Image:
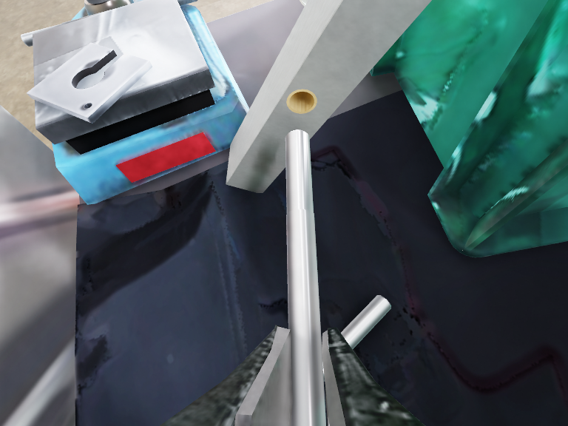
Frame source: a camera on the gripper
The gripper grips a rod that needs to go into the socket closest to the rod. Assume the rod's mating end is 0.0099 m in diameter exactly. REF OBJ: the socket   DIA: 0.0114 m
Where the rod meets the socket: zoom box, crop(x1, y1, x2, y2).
crop(230, 30, 400, 200)
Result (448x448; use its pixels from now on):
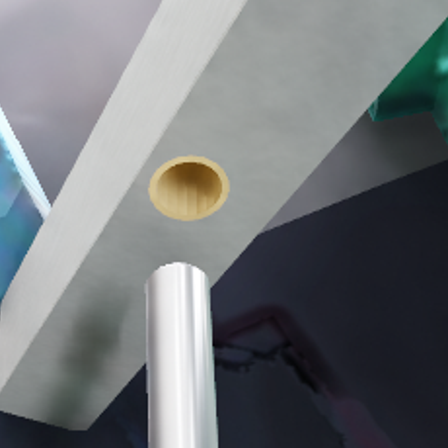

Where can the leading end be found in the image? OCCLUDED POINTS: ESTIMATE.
[177, 279]

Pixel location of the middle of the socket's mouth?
[188, 189]

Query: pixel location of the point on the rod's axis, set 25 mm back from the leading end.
[182, 423]

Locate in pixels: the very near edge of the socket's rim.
[188, 161]

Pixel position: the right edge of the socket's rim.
[222, 188]

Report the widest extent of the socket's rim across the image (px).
66 px

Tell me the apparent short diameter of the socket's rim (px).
53 px

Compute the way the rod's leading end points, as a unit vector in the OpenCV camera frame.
[-0.01, -0.93, 0.37]

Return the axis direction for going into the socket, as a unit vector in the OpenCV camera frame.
[0.01, -0.88, 0.47]

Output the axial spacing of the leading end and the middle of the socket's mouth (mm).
21.8 mm

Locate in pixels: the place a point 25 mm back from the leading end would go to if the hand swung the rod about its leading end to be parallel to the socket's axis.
[179, 413]

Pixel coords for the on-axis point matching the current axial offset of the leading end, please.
[191, 286]

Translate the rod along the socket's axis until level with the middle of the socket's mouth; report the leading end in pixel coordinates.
[175, 182]

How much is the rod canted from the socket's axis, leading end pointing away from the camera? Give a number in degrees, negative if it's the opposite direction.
-6

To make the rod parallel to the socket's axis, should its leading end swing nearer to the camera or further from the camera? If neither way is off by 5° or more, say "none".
Further

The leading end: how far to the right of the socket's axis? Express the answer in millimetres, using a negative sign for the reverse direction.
-2.3

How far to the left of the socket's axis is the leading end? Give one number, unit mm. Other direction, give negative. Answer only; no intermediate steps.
2.3

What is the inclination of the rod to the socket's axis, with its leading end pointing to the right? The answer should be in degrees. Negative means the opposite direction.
-1

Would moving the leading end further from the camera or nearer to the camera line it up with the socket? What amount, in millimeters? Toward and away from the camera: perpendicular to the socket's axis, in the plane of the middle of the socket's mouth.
Further, 1.7 mm

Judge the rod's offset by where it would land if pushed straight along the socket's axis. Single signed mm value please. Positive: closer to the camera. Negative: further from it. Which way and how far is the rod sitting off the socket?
1.7
